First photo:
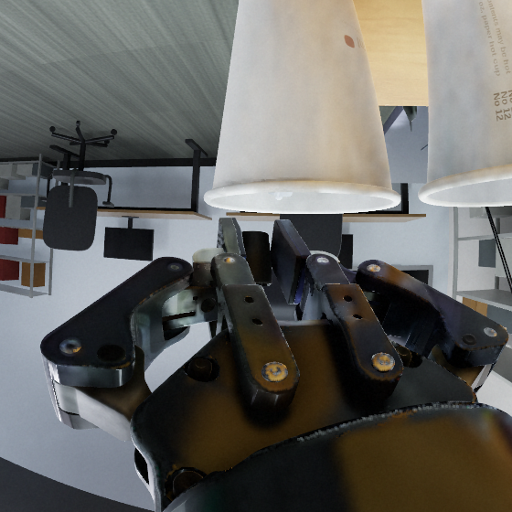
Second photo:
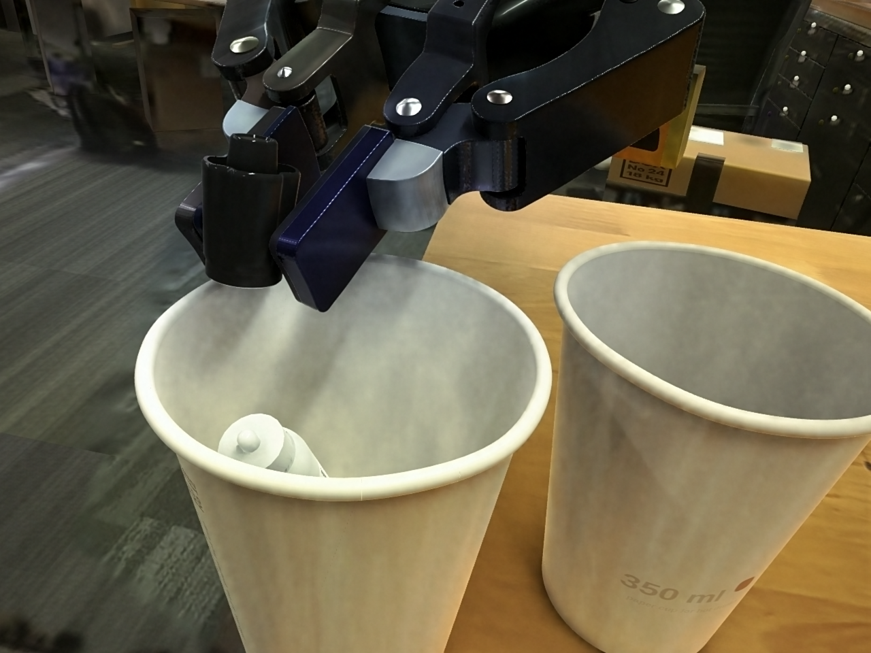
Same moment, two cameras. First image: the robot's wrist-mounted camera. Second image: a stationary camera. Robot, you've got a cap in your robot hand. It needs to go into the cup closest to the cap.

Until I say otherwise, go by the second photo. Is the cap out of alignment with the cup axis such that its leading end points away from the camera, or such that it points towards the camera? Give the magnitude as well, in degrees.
Towards, 9°
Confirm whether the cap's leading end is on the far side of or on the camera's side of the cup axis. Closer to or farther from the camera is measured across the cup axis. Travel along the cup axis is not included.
Far side
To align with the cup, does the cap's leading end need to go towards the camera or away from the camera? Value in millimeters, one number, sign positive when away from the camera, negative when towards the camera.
-5.5
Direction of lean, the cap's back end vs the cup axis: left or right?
Right
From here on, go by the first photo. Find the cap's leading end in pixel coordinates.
(251, 234)
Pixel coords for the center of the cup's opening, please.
(302, 205)
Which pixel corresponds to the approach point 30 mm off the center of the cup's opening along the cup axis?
(300, 272)
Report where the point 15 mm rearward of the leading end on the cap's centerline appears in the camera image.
(251, 266)
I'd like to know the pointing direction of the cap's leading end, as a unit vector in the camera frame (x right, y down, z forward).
[0.03, -0.94, 0.35]
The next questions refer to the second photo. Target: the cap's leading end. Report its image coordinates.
(244, 276)
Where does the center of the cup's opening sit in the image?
(353, 338)
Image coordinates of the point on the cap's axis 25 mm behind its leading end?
(252, 156)
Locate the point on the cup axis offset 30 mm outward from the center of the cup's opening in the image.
(355, 212)
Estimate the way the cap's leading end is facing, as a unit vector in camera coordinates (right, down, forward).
[-0.18, 0.91, 0.36]
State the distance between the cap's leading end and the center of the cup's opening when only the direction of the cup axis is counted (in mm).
13.3 mm
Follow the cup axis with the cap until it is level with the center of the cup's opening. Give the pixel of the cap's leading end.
(248, 329)
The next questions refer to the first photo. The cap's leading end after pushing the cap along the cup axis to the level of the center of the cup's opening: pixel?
(252, 205)
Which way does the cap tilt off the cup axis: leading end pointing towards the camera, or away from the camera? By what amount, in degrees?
Away, 12°
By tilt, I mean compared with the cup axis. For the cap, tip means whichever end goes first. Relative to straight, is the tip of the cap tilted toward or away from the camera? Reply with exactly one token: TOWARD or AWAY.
AWAY
